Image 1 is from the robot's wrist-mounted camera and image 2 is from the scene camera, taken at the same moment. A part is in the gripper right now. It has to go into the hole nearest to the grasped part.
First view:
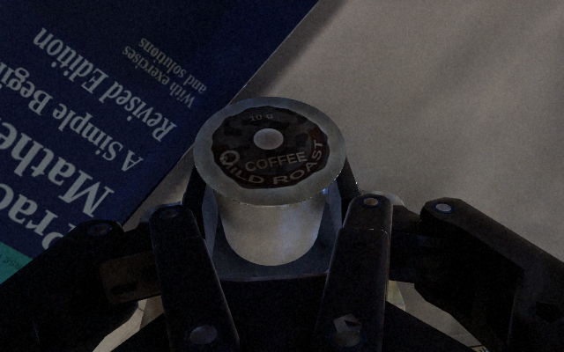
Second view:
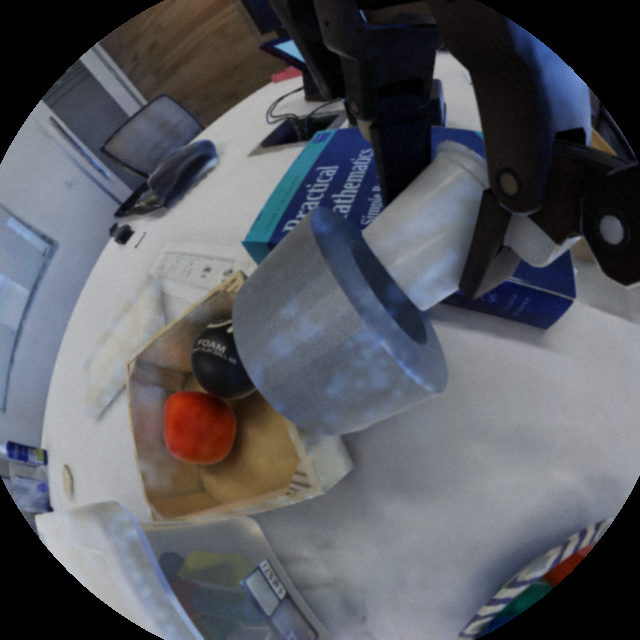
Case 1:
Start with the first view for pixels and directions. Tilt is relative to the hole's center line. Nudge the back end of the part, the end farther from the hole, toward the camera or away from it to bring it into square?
Toward the camera
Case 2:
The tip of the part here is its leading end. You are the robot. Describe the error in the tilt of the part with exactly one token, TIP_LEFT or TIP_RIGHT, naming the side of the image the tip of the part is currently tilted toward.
TIP_RIGHT
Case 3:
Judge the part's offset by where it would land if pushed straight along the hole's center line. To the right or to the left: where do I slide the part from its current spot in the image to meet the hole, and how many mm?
To the right, 6 mm
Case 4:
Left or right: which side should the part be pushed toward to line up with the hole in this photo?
right
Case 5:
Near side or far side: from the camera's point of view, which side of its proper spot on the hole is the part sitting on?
Near side
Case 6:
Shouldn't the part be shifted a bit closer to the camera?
No
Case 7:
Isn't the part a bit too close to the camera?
Yes
